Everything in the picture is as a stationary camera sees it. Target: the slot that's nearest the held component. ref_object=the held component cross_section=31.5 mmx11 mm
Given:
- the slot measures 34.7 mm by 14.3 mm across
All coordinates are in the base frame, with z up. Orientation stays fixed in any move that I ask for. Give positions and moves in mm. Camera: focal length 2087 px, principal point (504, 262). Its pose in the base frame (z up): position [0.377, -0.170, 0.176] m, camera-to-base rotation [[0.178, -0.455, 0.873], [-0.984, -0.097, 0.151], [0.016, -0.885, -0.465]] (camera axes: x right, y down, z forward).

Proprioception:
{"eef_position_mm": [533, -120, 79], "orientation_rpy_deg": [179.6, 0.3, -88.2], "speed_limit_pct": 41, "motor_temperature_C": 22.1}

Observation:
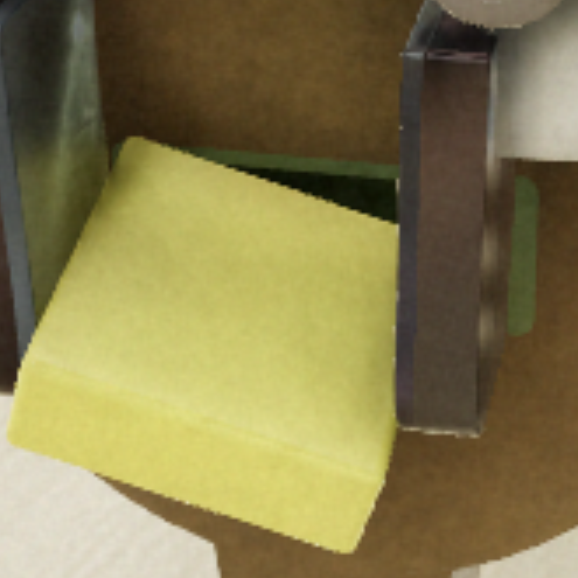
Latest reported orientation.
[179.6, 0.3, -88.2]

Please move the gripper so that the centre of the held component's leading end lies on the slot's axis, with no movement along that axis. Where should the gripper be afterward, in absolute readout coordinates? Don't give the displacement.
[533, -123, 75]
